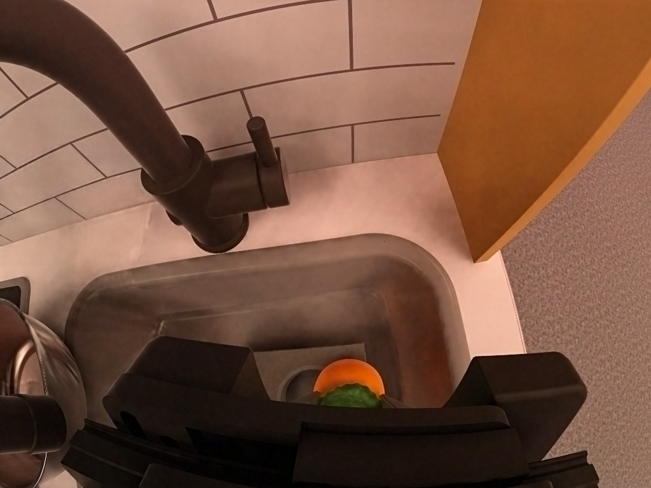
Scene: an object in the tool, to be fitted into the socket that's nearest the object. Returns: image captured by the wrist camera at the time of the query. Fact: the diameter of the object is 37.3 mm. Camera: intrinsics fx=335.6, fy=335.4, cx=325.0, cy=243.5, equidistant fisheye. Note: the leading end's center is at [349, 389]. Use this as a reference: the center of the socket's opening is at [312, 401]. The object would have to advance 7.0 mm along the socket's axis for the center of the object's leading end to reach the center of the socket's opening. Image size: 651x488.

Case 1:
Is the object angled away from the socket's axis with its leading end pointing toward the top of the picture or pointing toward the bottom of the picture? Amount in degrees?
Up, 14.5 degrees

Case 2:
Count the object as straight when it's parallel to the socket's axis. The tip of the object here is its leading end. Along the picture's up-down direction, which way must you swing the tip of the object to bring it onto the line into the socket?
Downward

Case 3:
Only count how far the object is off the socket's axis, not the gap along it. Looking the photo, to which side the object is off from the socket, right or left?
Right

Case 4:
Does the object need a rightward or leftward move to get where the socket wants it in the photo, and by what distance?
Leftward, 20.8 mm

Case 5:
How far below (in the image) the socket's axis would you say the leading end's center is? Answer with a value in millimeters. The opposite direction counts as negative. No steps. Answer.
-7.2

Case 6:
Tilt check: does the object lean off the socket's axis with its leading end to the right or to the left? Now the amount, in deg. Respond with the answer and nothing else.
Right, 1.3 degrees
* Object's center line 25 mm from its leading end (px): [348, 405]
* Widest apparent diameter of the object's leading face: 67 px
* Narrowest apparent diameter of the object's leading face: 61 px
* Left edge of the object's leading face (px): [315, 389]
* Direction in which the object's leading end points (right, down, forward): [0.09, 0.12, 0.99]
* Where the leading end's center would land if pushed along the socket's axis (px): [349, 389]
